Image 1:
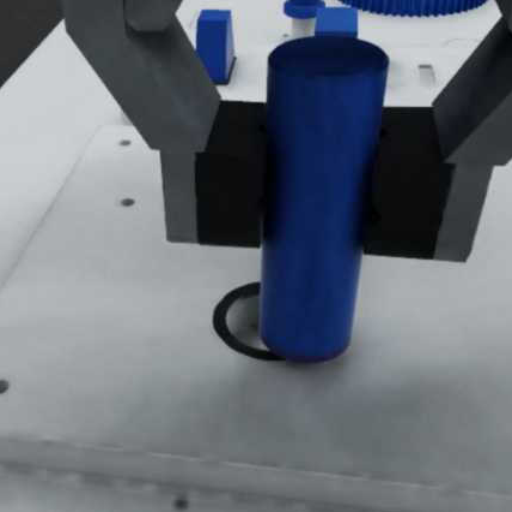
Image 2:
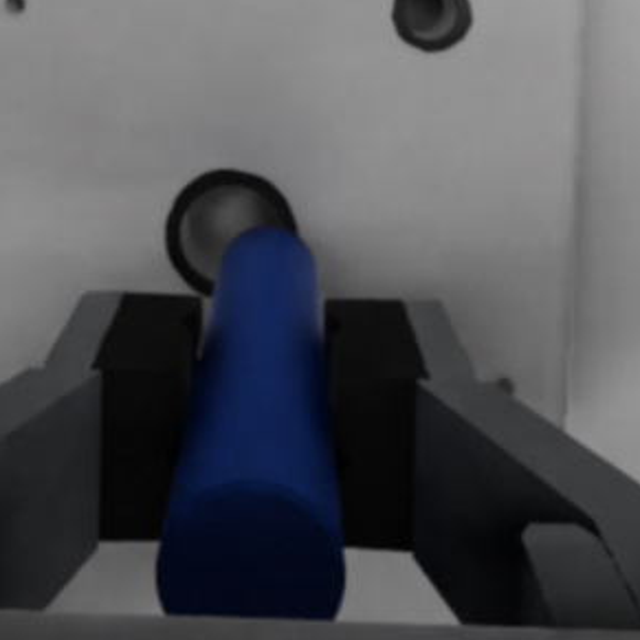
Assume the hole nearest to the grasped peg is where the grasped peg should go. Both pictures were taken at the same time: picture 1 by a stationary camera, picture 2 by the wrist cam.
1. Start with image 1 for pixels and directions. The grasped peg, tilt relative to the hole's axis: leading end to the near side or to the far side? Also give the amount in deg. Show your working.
If it were straight, the grasped peg would be seen about 48° from end-on
It's seen about 49° from end-on
Its rear end leans 49 - 48 = 1° to the far side, so its leading end points to the near side
Final answer: Near side, 1°

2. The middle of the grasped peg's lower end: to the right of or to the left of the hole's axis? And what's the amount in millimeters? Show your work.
Leading end at [304, 333], hole at [272, 318]
Gap along the axis ≈ 1.5 mm
Pushed straight in, it lands at [304, 340]
Its miss has a component of 33.2 px right
Scale that way ≈ 5.56 px/mm
Offset = 33.2 / 5.56 = 6.0 mm
Final answer: Right, 6.0 mm

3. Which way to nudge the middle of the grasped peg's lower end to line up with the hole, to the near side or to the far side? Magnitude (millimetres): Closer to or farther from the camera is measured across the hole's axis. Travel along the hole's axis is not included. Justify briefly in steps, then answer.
Image 1: leading end at [304, 333], hole at [272, 318]
Image 2: leading end at [267, 272], hole at [231, 236]
Let g be the gap along the axis, d the offset away from image 1's camera, and s the offset to the right in image 1
s ≈ 6.0 mm
In image 1 it looks -2.4 mm out along the axis: 0.76 g + 0.65 d - 0.02 s = -2.4
In image 2 it looks 4.3 mm out along the axis: 0.43 g - 0.89 d - 0.17 s = 4.3
Solving: g = 1.5 mm, d = -5.3 mm
Final answer: Far side, 5.3 mm

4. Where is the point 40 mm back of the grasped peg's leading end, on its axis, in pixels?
[323, 122]

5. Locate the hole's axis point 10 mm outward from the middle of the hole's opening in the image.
[273, 275]

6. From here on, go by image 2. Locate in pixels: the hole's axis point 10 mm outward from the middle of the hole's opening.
[225, 267]

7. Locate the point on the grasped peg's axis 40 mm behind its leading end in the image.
[257, 476]

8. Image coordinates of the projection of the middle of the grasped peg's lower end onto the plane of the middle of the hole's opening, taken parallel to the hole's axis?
[267, 268]
